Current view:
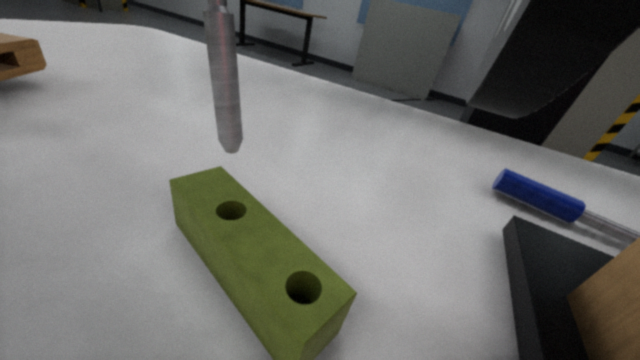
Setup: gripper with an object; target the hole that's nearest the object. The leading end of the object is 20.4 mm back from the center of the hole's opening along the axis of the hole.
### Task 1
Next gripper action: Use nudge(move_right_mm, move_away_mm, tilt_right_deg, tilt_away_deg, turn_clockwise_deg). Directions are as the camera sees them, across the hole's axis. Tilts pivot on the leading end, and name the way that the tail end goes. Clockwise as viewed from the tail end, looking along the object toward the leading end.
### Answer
nudge(0.0, 0.2, 5, -7, 0)
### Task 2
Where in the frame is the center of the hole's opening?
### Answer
(231, 210)
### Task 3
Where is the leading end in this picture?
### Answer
(231, 151)
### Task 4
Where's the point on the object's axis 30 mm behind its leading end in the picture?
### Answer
(218, 15)
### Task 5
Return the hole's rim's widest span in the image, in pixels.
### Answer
31 px
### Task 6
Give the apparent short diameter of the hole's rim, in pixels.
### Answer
19 px
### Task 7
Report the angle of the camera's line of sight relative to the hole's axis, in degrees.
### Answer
49°
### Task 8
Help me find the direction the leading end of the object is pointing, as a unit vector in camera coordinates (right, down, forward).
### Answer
[-0.07, 0.88, 0.47]
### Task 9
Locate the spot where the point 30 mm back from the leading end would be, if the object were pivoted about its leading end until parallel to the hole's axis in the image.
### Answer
(233, 18)
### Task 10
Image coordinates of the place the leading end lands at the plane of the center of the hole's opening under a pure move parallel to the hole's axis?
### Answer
(231, 210)
